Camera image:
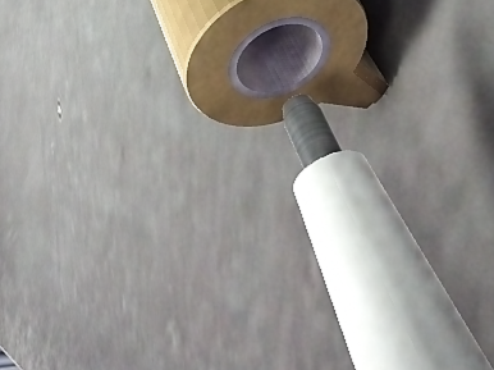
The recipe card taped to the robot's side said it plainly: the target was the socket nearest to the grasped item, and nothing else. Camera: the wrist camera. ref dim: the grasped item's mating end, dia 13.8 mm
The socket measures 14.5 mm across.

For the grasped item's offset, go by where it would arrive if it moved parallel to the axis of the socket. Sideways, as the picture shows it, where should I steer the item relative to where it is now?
Further right
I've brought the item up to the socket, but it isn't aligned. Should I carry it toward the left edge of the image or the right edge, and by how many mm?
The right edge, 0.9 mm
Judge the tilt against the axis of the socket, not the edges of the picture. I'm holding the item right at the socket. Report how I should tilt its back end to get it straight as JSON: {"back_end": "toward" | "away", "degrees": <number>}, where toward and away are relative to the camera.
{"back_end": "toward", "degrees": 6}
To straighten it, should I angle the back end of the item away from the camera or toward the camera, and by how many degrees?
Toward the camera, 6 degrees
